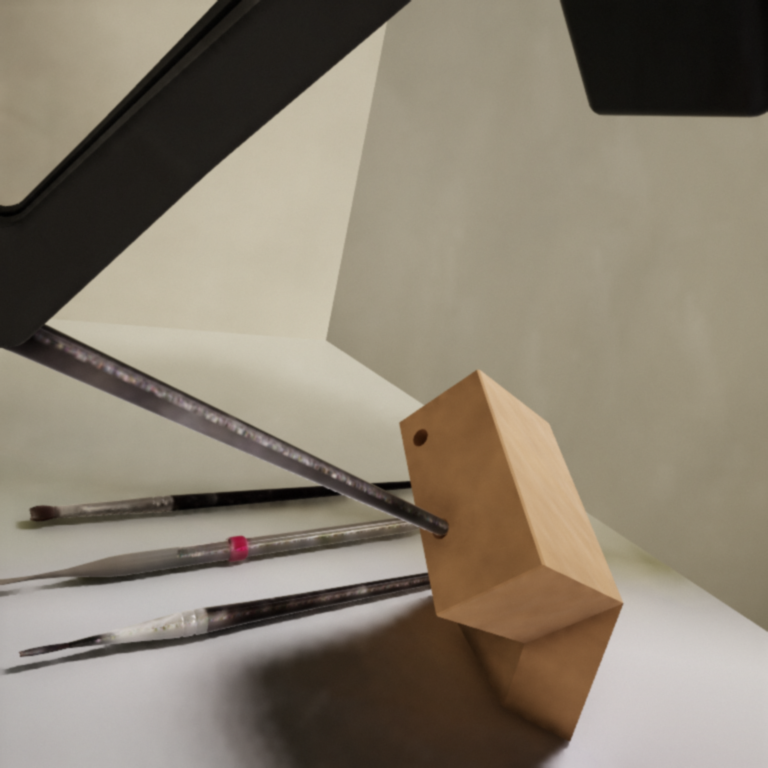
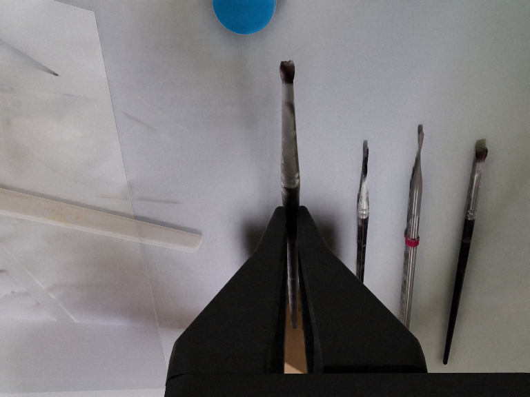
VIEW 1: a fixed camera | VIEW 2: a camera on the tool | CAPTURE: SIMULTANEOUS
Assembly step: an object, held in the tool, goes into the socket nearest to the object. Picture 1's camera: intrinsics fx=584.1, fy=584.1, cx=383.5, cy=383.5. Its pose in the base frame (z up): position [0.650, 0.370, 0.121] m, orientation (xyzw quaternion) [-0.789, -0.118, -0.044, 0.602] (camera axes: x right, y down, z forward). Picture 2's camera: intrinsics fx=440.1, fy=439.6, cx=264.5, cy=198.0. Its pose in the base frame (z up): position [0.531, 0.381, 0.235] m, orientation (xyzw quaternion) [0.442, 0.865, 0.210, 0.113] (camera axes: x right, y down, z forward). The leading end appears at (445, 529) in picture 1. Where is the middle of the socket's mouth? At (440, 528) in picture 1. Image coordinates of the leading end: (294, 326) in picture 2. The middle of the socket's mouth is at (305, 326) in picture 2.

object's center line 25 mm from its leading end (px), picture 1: (371, 495)
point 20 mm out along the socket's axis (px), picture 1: (385, 503)
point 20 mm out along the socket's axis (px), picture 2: (307, 312)
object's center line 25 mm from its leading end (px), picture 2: (293, 308)
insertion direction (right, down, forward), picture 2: [0.04, 0.60, 0.80]
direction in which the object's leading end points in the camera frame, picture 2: [0.06, 0.60, 0.80]
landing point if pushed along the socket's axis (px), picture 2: (294, 330)
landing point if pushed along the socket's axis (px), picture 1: (460, 536)
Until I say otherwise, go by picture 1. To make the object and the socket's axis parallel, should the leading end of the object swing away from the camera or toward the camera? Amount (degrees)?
1° toward
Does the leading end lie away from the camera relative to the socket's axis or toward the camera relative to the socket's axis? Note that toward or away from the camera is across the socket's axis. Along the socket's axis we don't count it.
toward
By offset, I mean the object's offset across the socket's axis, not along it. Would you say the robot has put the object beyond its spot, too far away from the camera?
No
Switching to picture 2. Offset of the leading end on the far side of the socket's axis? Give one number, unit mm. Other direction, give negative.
-2.7
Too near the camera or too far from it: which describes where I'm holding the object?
Too near the camera.
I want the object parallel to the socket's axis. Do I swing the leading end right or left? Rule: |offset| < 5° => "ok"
ok
